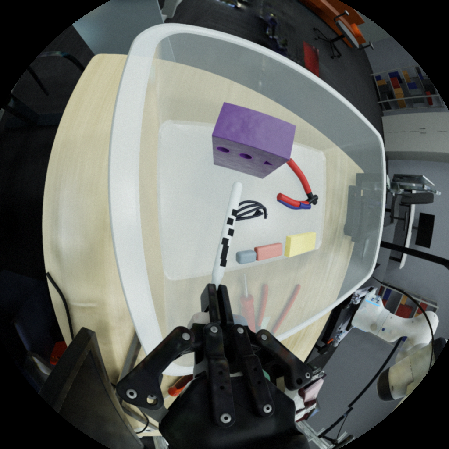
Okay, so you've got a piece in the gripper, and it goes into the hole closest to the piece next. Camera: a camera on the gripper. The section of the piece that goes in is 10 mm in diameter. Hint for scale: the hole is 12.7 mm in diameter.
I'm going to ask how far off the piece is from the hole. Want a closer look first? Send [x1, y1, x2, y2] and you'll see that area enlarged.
[190, 130, 290, 230]
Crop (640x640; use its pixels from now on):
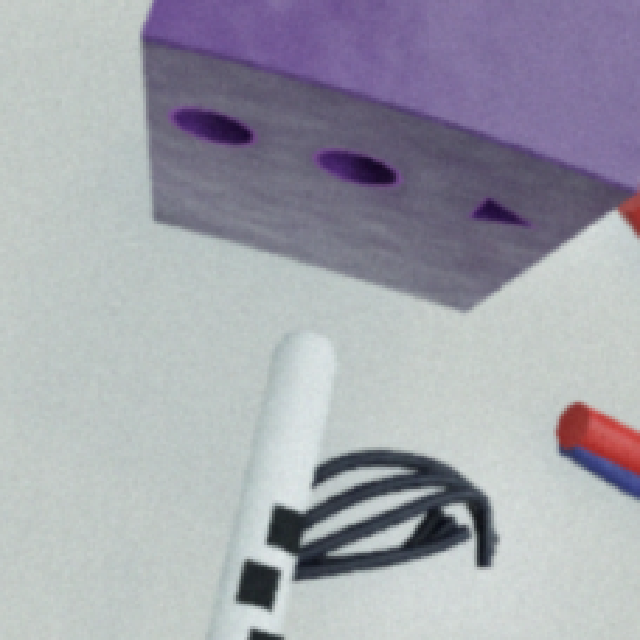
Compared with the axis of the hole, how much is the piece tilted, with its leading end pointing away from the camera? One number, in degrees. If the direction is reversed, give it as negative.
18
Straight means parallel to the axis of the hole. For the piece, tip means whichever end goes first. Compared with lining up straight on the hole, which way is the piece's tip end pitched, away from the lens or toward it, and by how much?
Away from the lens, 18°
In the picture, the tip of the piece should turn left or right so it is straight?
right
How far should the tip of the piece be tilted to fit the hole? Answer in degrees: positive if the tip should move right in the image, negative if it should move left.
+3°
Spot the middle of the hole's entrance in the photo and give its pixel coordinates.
[357, 168]
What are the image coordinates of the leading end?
[307, 344]
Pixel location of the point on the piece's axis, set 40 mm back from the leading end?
[253, 589]
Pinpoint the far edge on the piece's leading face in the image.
[304, 357]
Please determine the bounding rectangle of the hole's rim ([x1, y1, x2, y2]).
[317, 151, 397, 185]
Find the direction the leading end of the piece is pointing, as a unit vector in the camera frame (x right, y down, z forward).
[0.22, -0.94, 0.26]
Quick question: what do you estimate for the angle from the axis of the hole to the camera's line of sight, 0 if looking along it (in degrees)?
70°
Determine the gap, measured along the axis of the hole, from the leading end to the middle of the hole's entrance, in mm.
29.1 mm
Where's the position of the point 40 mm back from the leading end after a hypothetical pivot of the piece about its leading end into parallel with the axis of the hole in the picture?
[236, 595]
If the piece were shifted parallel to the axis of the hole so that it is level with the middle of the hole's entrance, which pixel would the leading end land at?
[355, 173]
